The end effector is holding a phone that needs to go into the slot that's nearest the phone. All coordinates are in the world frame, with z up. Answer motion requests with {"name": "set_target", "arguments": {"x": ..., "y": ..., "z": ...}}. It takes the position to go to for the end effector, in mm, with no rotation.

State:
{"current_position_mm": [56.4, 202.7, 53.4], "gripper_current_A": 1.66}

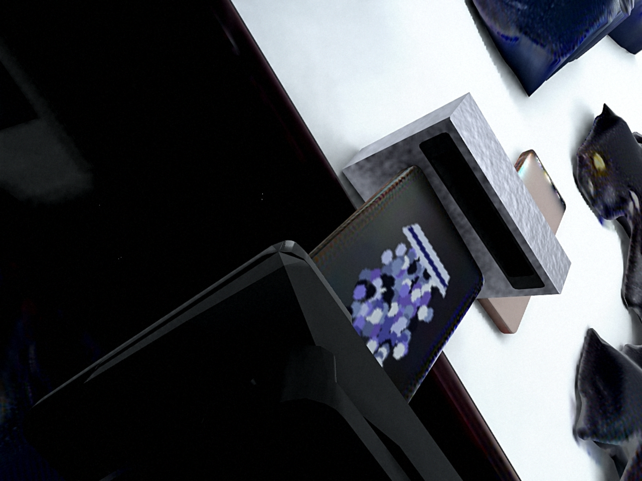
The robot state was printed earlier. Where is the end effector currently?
[56.4, 202.7, 53.4]

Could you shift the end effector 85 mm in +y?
{"name": "set_target", "arguments": {"x": 56.4, "y": 287.7, "z": 53.4}}
